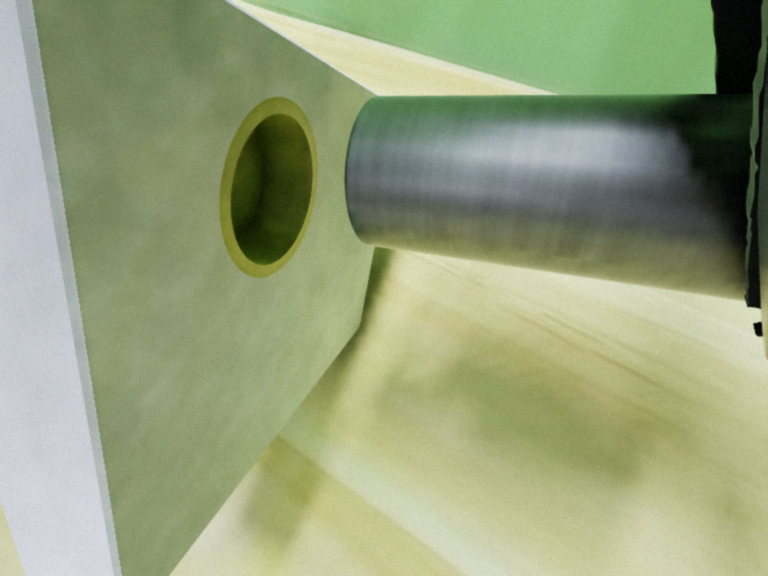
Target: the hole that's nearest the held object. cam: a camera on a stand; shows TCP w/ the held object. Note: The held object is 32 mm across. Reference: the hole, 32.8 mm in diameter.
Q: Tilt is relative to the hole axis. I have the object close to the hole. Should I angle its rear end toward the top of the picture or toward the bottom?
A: Bottom
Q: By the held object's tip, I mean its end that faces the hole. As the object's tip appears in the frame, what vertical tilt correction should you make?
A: Tip tilted up
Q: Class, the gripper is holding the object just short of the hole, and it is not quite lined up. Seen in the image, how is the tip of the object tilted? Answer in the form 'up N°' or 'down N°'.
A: down 7°
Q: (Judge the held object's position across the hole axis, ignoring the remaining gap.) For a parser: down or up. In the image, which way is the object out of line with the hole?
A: up
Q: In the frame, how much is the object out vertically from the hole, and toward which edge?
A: 8.9 mm, toward the top edge
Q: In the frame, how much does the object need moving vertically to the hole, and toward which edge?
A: 8.9 mm, toward the bottom edge
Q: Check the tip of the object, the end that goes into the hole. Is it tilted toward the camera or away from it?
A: Away from it
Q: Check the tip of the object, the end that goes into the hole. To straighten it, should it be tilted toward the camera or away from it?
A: Toward the camera
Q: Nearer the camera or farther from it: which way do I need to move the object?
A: Nearer the camera.
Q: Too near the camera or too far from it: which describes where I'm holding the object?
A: Too far from it.
